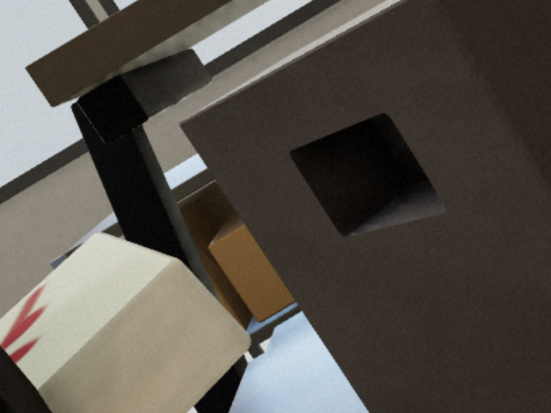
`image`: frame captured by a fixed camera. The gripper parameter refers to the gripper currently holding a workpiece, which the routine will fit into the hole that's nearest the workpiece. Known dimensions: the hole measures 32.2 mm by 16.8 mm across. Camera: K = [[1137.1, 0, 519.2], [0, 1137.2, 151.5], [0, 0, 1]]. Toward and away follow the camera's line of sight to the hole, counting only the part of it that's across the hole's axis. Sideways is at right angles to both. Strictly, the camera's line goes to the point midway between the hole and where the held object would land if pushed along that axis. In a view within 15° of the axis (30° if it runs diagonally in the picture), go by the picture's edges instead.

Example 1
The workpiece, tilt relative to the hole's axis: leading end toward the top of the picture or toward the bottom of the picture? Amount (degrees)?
9.7° up
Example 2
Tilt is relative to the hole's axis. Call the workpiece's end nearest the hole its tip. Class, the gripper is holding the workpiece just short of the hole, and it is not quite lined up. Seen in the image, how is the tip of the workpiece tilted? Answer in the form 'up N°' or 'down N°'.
up 9.7°
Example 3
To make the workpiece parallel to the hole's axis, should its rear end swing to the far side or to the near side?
Near side
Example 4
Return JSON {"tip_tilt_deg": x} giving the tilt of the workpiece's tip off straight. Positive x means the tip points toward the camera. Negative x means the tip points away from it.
{"tip_tilt_deg": 8.1}
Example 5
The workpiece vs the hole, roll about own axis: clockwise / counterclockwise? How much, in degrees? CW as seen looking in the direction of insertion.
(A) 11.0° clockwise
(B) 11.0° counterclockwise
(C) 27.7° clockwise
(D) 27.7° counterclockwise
A
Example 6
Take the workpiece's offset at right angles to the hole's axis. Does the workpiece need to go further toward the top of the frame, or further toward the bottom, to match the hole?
Further toward the bottom
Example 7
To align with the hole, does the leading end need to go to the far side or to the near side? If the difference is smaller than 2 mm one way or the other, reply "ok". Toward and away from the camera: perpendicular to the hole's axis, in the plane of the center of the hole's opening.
Far side
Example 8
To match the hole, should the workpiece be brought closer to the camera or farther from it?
Farther
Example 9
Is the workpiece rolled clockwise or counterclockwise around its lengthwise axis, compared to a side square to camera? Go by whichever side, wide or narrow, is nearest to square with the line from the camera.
Clockwise
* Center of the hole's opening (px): x=362, y=179
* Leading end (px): x=175, y=278
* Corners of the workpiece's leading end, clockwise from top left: x=97, y=227, x=184, y=249, x=263, y=335, x=168, y=303
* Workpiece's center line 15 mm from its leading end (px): x=87, y=366
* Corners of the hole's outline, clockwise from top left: x=287, y=152, x=386, y=111, x=448, y=211, x=342, y=238
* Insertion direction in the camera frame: [0.63, -0.51, 0.59]
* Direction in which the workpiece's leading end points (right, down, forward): [0.59, -0.67, 0.45]
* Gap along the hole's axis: 34.4 mm
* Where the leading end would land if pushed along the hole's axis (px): x=364, y=144
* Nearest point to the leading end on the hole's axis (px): x=181, y=313
